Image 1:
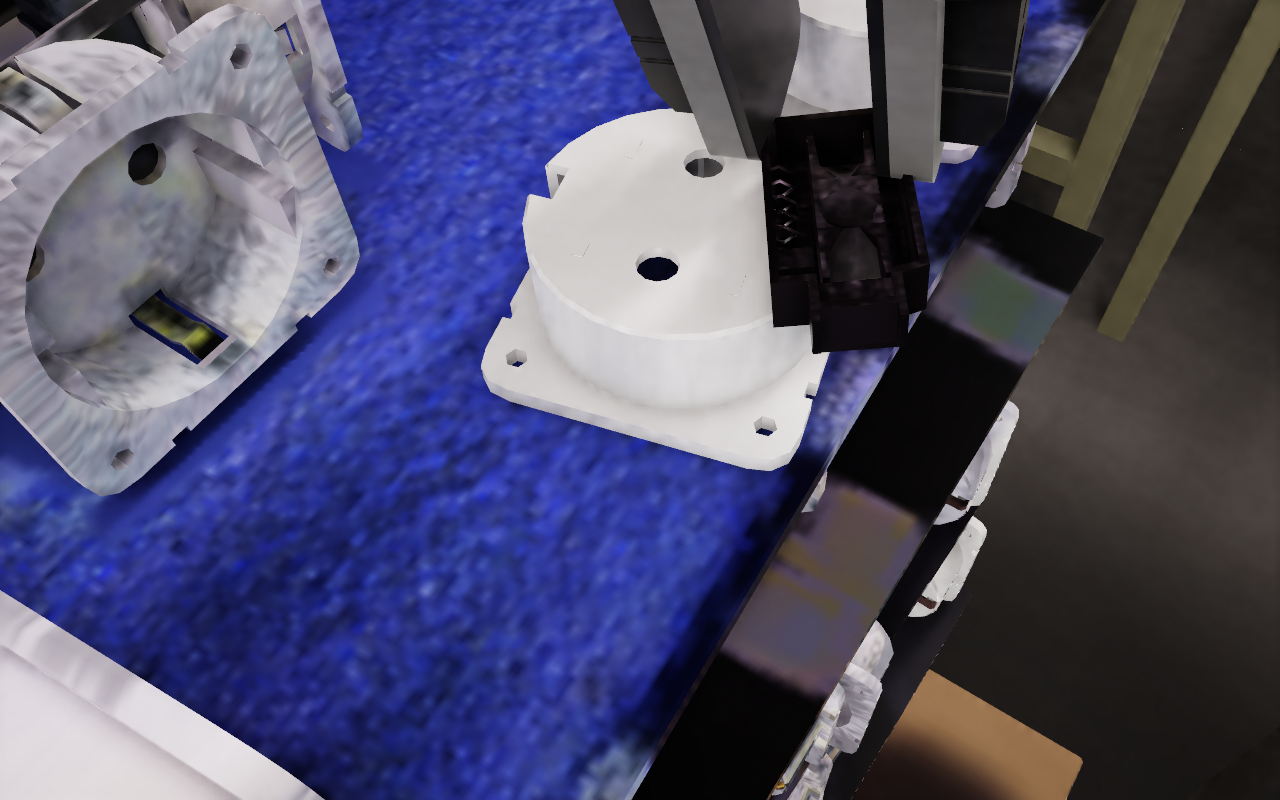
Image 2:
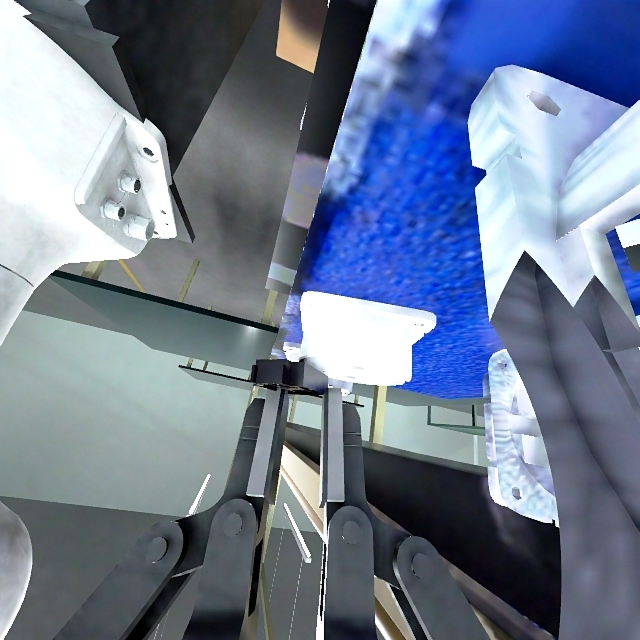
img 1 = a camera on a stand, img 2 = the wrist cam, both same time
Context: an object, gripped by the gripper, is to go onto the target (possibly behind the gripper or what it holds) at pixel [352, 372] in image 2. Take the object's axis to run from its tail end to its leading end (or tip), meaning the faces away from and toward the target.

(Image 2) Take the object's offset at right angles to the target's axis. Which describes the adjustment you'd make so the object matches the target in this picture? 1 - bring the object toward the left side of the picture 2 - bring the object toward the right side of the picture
2

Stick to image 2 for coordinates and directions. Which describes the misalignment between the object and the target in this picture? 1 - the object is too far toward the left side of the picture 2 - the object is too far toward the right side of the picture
1

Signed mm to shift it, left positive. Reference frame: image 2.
-21.2 mm

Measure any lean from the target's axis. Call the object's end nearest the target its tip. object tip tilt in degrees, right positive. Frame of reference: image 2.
-7

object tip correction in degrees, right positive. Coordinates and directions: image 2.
7

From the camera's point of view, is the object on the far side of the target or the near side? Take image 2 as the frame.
The near side

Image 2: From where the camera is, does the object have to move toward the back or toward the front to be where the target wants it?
back

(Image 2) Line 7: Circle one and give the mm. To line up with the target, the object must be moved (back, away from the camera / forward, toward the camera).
Back, away from the camera, 2.7 mm
